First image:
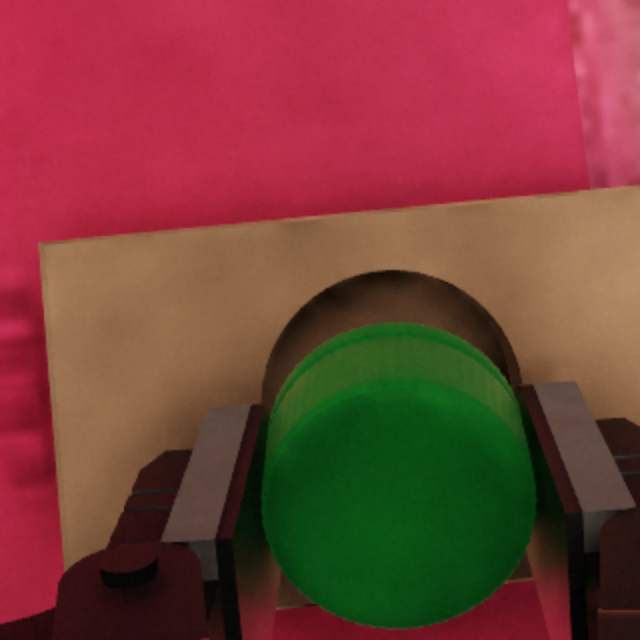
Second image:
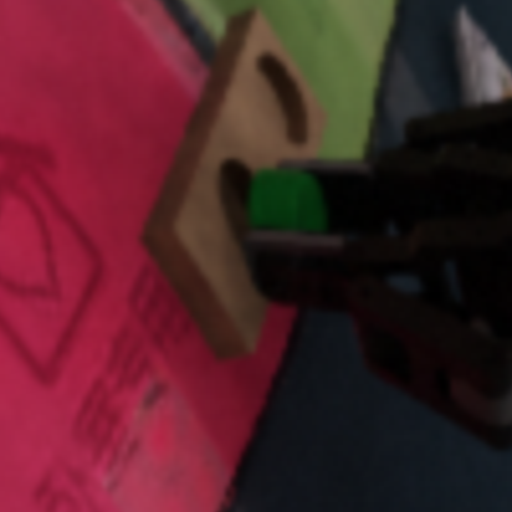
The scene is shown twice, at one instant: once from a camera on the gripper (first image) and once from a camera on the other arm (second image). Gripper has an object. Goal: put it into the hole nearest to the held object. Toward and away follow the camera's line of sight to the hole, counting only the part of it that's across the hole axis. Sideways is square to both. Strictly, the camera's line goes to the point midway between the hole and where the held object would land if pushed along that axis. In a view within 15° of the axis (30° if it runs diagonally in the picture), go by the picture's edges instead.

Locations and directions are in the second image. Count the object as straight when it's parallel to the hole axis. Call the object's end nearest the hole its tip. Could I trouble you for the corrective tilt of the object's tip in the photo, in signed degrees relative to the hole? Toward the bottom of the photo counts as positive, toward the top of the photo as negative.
+18°
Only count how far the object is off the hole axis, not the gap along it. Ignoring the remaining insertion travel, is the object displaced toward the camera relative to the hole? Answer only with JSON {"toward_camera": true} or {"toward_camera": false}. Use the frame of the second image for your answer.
{"toward_camera": false}
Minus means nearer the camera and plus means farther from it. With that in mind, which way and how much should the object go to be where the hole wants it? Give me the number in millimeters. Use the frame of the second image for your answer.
-1 mm
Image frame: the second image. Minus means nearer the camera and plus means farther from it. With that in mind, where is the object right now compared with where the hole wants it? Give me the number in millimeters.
+1 mm
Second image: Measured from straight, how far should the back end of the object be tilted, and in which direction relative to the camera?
5°, toward the camera
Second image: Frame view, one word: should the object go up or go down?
up
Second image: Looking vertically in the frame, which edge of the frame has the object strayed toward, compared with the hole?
The bottom edge
